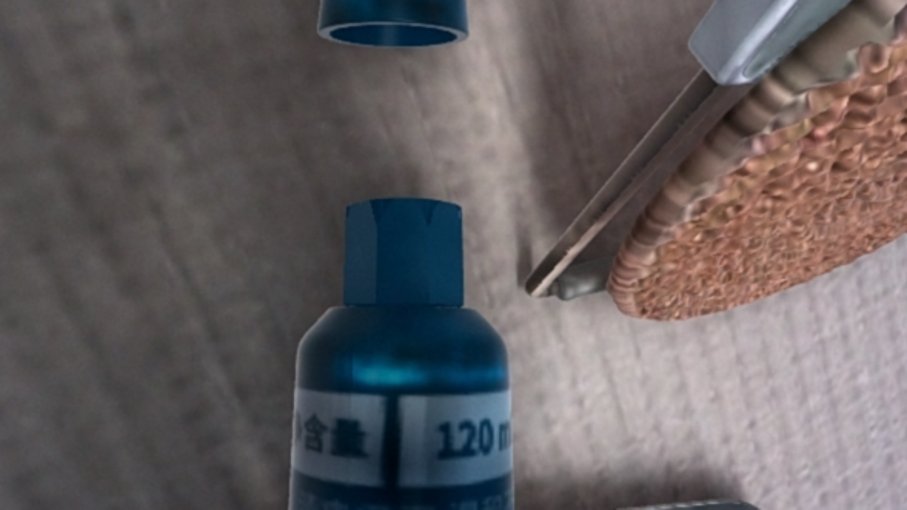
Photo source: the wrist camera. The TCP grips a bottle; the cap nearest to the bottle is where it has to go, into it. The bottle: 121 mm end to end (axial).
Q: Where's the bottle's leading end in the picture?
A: [404, 210]
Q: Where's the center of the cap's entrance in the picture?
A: [393, 36]
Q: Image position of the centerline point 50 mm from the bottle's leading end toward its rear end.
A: [402, 476]
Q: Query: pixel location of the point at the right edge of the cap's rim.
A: [457, 38]
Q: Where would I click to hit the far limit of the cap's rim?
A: [393, 46]
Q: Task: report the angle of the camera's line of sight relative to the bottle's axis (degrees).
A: 78.4 deg
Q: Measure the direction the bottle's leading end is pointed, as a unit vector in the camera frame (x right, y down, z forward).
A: [0.01, -0.97, 0.25]
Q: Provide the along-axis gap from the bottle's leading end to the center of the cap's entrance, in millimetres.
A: 35.5 mm
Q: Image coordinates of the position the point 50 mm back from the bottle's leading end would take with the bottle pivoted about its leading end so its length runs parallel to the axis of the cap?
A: [399, 445]
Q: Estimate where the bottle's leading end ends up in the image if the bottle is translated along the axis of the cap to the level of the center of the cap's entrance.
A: [408, 36]
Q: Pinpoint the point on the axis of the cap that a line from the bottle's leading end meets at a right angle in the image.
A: [389, 209]
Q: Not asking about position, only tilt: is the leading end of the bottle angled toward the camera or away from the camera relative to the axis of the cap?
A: Away
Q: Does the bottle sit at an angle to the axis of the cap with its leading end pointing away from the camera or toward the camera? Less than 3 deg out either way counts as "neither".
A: Away
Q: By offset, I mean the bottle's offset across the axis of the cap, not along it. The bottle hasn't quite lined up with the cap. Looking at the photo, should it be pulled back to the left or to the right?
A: It should be pulled back to the left.
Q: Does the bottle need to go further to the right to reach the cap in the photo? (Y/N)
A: N
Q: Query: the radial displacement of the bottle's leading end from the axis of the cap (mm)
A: 3.3 mm
